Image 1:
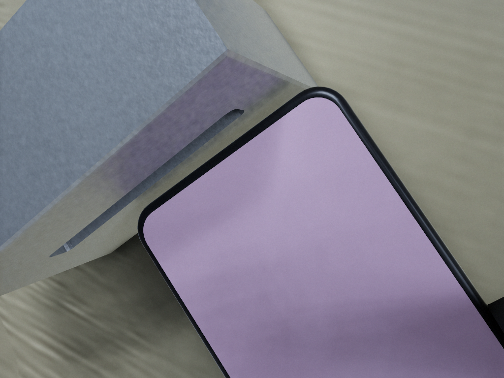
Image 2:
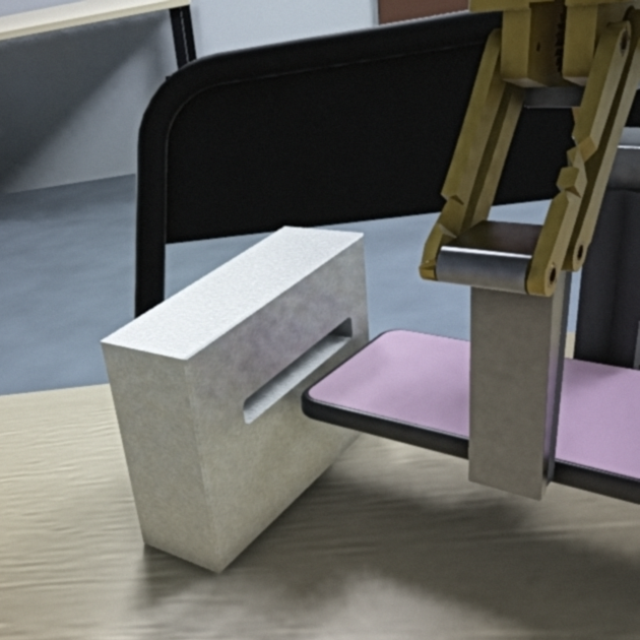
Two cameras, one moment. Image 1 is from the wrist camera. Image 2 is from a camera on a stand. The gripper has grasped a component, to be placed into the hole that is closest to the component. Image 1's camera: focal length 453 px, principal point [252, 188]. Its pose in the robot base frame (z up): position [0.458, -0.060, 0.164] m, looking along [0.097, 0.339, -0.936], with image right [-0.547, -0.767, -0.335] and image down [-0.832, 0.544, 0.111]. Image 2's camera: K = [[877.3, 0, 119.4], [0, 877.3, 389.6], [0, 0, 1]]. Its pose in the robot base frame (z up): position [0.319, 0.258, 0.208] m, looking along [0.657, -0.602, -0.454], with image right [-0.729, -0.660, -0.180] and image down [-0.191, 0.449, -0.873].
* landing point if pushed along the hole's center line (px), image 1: [215, 142]
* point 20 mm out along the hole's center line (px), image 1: [176, 248]
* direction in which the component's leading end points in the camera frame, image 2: [-0.73, -0.21, 0.66]
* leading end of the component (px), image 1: [221, 151]
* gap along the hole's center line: 3 mm
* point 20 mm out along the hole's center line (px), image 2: [349, 376]
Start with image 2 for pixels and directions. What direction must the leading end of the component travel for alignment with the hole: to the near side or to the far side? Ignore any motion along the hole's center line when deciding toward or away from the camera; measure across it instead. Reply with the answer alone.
near side
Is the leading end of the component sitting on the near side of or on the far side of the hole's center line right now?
far side
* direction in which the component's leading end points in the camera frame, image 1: [-0.54, -0.83, 0.08]
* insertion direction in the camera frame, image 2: [-0.73, -0.19, 0.66]
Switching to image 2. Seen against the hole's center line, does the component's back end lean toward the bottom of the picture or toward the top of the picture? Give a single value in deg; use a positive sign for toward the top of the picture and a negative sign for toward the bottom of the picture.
-1
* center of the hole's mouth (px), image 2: [301, 367]
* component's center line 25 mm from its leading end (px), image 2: [402, 380]
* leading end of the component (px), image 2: [342, 368]
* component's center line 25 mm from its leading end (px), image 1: [268, 224]
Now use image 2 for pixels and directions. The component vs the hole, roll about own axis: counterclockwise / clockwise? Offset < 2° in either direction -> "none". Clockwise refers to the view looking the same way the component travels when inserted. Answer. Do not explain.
clockwise
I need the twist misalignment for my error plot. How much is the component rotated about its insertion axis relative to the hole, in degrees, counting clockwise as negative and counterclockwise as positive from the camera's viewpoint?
-3°
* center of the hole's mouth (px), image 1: [139, 189]
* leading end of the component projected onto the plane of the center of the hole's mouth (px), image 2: [335, 366]
